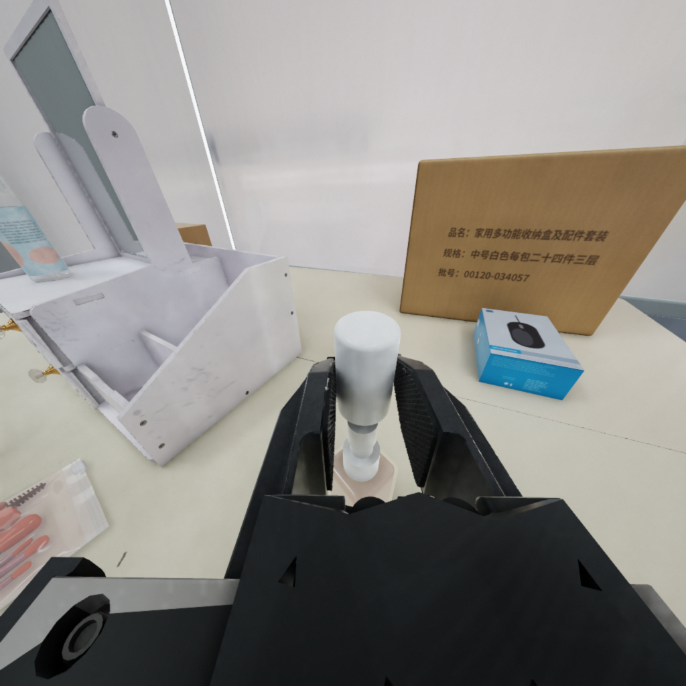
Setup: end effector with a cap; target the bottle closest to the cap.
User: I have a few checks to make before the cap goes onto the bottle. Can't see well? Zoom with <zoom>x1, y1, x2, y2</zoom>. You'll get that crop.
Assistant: <zoom>310, 280, 480, 450</zoom>
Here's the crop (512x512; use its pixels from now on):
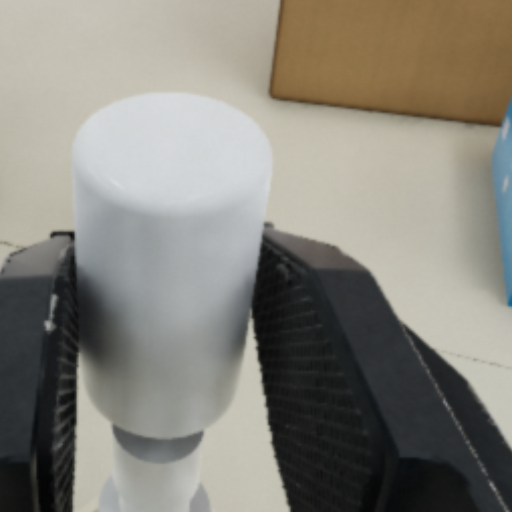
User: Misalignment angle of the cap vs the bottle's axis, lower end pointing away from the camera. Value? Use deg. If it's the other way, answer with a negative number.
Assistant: 4
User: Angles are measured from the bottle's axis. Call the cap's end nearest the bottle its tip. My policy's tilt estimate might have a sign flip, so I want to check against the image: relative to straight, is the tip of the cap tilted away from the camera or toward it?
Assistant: The tip is tilted away from the camera.
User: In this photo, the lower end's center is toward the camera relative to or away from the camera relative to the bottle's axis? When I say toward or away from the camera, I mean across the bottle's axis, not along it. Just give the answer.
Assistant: Away
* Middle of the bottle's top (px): [157, 419]
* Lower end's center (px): [159, 369]
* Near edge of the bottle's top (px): [156, 460]
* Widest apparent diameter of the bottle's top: 94 px
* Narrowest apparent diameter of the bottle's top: 77 px
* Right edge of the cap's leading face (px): [239, 374]
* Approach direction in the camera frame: [0.02, 0.83, 0.56]
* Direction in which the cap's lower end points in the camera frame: [0.02, 0.78, 0.62]
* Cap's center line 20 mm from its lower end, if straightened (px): [163, 268]
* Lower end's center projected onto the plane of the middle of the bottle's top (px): [158, 402]
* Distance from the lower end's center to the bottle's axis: 3 mm
